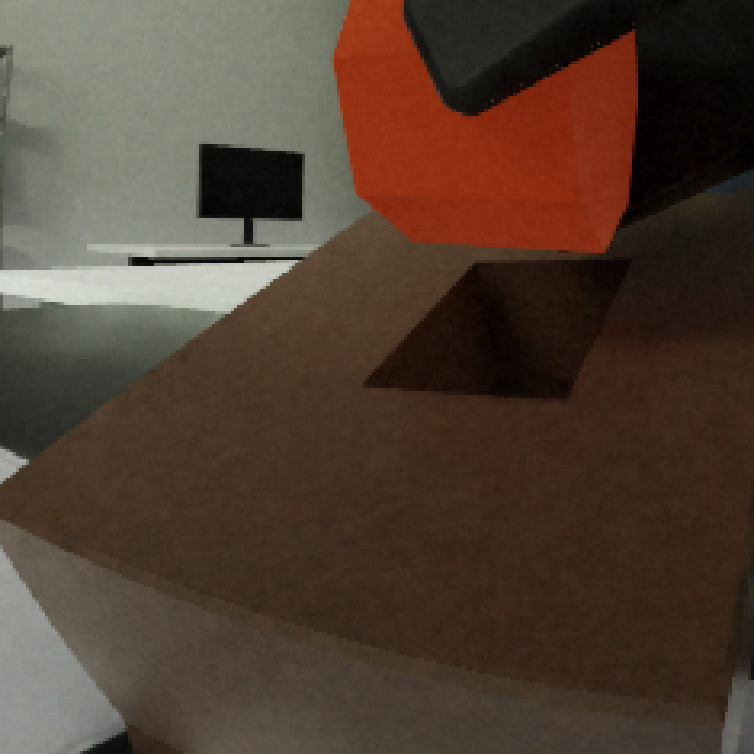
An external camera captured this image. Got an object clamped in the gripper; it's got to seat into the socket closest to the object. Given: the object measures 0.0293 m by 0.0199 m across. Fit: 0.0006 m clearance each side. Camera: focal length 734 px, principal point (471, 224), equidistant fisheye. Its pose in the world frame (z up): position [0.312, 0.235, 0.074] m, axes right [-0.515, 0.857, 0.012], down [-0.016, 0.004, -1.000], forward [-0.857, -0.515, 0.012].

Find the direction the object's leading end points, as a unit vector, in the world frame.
[-0.41, -0.10, -0.91]
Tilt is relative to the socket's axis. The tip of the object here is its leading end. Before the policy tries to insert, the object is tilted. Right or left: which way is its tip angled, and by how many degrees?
Left, 4.0 degrees
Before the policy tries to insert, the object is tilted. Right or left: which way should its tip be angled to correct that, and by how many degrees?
Right, 4.0 degrees
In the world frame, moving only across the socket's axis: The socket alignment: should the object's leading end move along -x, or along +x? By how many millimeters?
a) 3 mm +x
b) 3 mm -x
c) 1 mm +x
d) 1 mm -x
c
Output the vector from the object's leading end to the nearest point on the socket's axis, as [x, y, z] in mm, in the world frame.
[1.1, -2.7, -0.5]
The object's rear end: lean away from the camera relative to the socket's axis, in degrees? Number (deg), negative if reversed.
-4.7
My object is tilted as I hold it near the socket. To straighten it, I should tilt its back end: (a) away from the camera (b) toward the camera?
a
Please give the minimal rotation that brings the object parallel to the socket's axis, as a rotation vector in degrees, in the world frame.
[5, -2, -2]
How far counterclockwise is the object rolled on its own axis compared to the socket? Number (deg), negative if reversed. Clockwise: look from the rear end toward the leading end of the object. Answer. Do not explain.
0.1
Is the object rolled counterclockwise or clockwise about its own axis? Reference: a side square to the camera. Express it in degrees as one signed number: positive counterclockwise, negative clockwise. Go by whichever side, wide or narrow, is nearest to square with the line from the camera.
-20.1
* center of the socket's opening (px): (511, 316)
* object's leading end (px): (523, 221)
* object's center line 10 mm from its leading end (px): (514, 128)
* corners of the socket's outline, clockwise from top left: (475, 261), (633, 258), (566, 399), (359, 386)
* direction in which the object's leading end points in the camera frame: [0.11, 0.91, 0.39]
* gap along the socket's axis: 11 mm
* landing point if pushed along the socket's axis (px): (538, 313)
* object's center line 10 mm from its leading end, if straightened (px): (506, 127)
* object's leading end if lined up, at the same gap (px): (494, 226)
